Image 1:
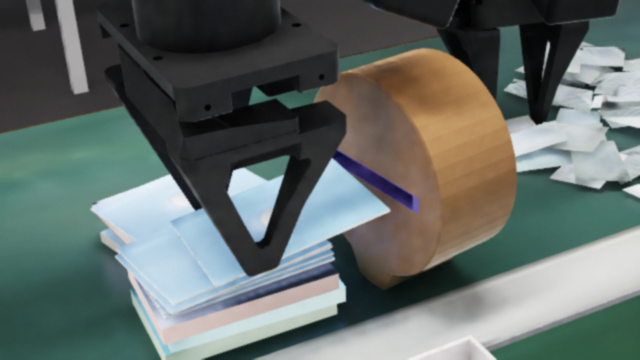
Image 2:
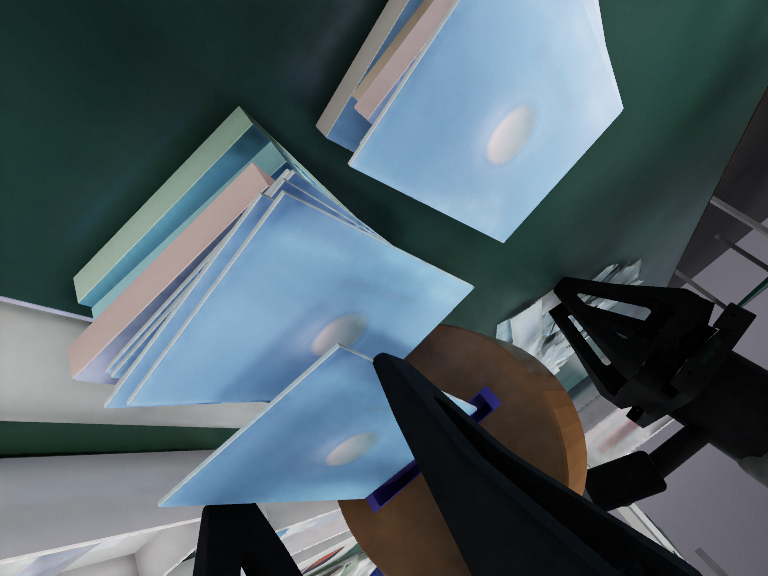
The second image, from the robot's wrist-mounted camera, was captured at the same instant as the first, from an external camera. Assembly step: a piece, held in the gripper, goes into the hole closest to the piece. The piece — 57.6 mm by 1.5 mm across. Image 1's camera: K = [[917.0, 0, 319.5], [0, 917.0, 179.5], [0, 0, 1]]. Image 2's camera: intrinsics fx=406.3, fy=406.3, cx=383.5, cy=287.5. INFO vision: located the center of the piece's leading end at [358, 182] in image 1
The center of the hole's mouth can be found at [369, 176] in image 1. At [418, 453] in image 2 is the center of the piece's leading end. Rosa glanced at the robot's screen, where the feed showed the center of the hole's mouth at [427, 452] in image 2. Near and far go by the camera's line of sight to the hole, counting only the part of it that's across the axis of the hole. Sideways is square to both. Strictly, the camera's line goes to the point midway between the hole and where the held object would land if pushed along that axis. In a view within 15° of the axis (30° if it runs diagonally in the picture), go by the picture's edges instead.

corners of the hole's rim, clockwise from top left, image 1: [330, 146], [412, 195], [412, 209], [330, 159]
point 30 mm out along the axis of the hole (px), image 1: [318, 196]
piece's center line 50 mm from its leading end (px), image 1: [264, 222]
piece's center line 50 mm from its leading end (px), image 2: [341, 442]
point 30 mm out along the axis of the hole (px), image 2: [387, 463]
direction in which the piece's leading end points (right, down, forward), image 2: [0.51, 0.38, 0.77]
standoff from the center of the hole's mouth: 7 mm
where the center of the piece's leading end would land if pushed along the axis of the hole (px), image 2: [426, 451]
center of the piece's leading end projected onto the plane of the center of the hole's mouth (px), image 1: [370, 177]
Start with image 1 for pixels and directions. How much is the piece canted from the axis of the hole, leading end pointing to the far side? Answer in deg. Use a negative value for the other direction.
-11
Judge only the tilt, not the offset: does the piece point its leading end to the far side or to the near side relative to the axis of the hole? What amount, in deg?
near side, 11°
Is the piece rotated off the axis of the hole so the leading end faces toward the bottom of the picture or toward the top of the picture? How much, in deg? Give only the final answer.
up, 1°
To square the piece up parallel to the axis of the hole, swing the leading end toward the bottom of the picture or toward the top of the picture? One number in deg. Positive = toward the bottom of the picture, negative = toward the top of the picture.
+1
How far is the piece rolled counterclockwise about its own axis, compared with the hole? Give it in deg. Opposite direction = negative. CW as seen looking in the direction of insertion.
-1
